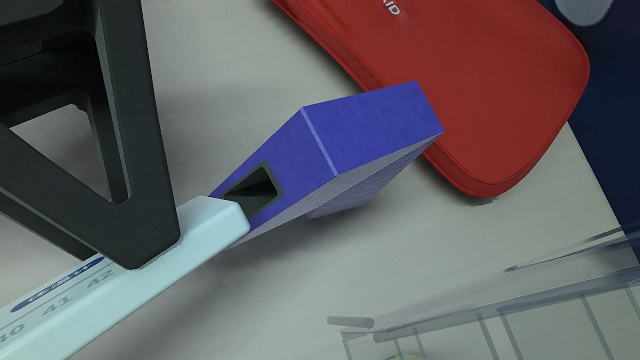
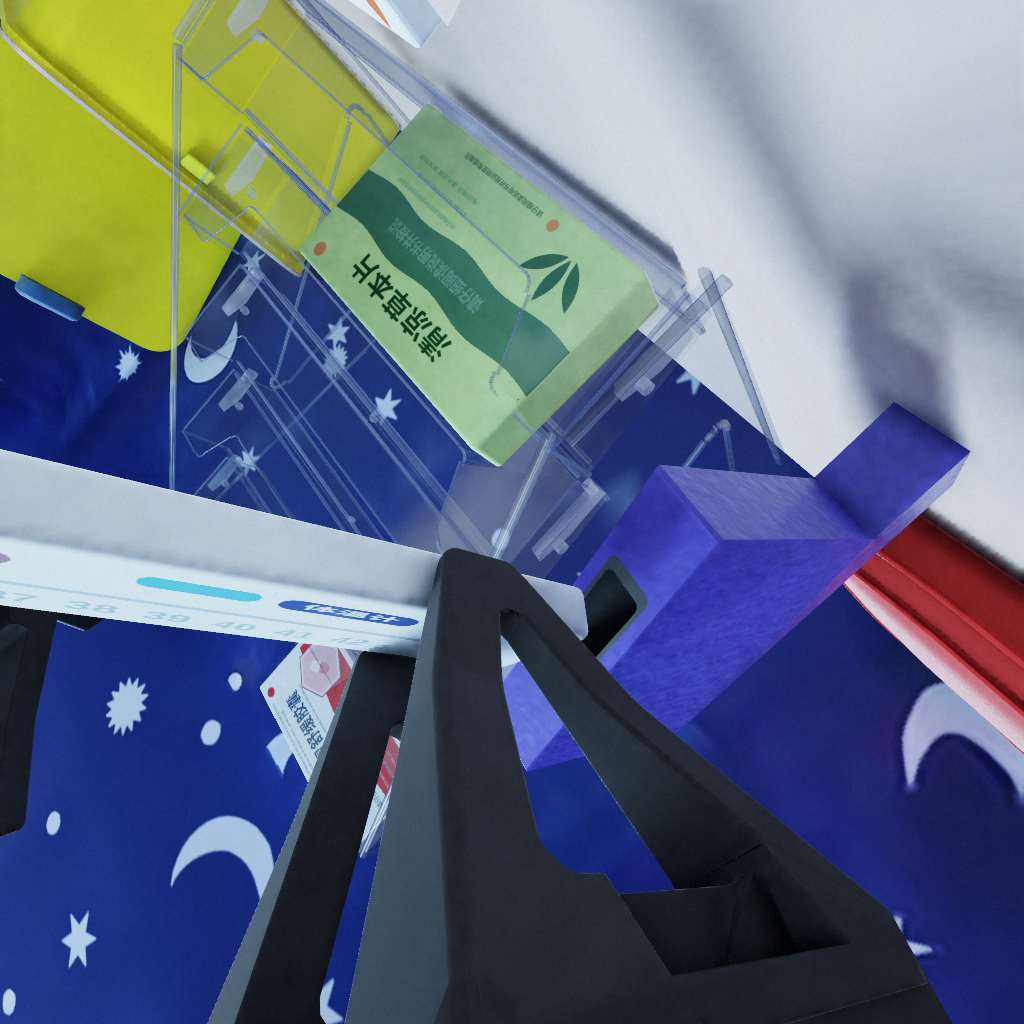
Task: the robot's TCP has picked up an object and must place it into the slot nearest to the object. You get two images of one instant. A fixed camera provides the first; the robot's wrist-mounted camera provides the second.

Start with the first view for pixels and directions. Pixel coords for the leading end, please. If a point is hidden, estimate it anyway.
[226, 209]
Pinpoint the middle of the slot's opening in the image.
[248, 195]
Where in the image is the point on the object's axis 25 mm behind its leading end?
[155, 253]
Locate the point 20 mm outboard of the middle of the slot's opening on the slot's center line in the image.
[195, 215]
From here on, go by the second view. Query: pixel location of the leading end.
[545, 632]
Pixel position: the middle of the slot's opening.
[588, 631]
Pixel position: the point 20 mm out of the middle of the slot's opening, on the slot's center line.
[515, 640]
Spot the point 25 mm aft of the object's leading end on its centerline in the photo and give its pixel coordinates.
[446, 615]
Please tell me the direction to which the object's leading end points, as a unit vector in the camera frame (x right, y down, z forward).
[0.78, 0.23, 0.58]
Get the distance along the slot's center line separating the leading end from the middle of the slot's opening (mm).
10
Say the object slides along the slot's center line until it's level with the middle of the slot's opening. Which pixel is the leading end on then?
[581, 628]
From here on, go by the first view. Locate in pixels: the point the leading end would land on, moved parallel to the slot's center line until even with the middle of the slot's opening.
[252, 199]
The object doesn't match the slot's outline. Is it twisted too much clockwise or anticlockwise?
clockwise
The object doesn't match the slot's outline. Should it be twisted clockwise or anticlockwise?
anticlockwise
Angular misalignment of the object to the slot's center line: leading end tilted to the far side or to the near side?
Near side
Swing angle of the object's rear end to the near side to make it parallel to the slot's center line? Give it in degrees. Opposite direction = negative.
7
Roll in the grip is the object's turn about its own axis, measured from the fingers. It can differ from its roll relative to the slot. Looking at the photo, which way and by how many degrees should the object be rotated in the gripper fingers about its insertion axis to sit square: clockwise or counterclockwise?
counterclockwise, 18°
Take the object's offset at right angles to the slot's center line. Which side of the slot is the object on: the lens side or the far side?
the lens side
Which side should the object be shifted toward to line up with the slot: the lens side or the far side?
the far side
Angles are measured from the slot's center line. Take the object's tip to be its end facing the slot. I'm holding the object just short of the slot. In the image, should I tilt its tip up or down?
Down
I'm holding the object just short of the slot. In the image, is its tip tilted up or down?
Up
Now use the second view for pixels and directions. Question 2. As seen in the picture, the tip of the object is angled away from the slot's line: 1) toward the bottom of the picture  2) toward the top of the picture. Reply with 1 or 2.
1
